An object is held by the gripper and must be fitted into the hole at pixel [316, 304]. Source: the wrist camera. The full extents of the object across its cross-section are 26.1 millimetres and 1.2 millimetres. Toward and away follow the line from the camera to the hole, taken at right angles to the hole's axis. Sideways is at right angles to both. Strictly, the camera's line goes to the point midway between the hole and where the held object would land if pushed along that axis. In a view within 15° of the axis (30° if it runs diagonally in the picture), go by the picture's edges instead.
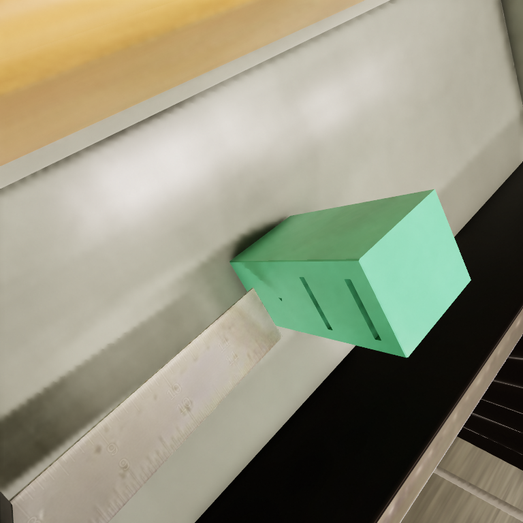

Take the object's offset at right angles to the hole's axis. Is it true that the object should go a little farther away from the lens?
No
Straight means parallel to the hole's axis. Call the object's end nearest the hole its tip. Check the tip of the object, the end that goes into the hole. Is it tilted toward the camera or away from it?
Away from it
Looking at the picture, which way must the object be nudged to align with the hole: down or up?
Down
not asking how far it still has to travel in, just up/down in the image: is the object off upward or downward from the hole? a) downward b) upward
b
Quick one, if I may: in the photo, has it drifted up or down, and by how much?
Up, 11 mm
